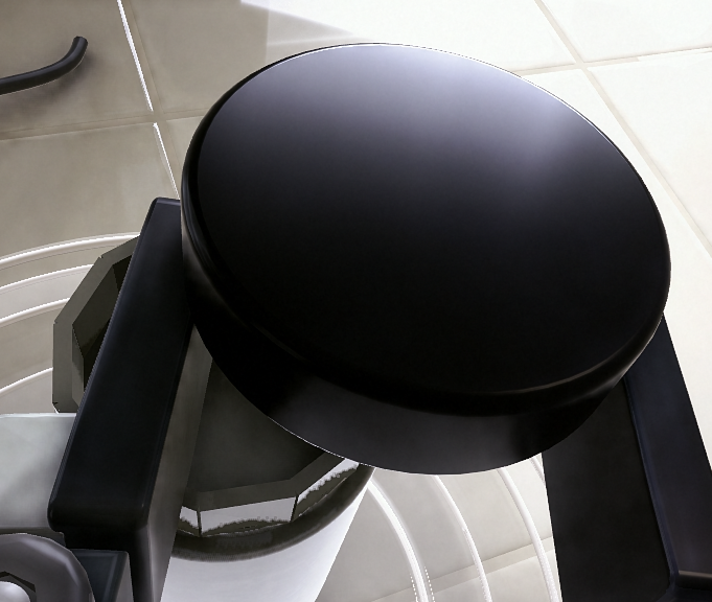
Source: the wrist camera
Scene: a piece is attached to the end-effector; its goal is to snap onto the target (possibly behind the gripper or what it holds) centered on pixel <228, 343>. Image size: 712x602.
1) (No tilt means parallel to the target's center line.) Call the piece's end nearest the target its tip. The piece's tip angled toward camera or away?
toward
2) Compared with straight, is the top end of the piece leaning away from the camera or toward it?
Away
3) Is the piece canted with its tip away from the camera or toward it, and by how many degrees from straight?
Tip toward the camera, 5°
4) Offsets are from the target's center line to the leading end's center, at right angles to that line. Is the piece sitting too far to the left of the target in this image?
No
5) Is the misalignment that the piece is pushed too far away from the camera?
Yes
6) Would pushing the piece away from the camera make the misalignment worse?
Yes
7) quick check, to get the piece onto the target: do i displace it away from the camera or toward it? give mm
toward the camera, 3 mm
